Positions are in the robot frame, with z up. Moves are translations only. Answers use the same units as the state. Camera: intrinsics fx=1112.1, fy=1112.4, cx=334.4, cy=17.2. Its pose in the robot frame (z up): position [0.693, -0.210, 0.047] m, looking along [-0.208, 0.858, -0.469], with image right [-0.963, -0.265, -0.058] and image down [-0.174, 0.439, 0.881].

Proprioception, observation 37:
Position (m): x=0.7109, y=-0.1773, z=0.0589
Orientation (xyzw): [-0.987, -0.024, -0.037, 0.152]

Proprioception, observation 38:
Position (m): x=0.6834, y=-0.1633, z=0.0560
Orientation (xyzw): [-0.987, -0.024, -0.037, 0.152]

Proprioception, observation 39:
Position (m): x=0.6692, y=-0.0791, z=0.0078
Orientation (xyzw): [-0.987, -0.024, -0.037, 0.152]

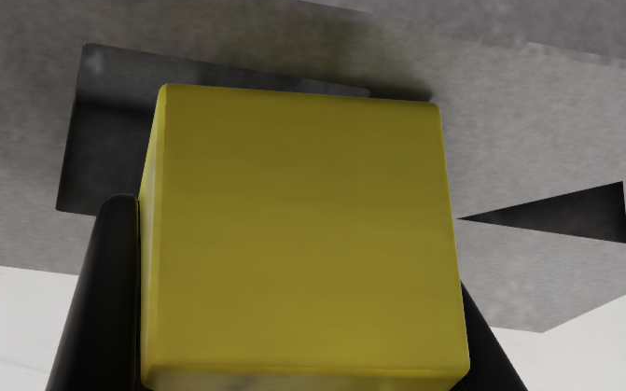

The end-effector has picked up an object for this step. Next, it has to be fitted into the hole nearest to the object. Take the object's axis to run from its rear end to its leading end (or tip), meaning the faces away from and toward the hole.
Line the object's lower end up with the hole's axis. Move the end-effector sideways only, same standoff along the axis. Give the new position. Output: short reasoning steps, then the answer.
Now at x=0.6692, y=-0.0791, z=0.0078
Move by x=0.0090, y=0.0017, z=0.0000
x: 0.6692 + 0.0090 = 0.6782
y: -0.0791 + 0.0017 = -0.0774
z: 0.0078 + 0.0000 = 0.0078
Final answer: x=0.6782, y=-0.0774, z=0.0078

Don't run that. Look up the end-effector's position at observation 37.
x=0.7109, y=-0.1773, z=0.0589

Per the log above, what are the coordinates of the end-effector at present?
x=0.6692, y=-0.0791, z=0.0078

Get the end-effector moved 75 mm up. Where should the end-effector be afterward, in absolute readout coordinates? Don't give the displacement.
x=0.6692, y=-0.0791, z=0.0828
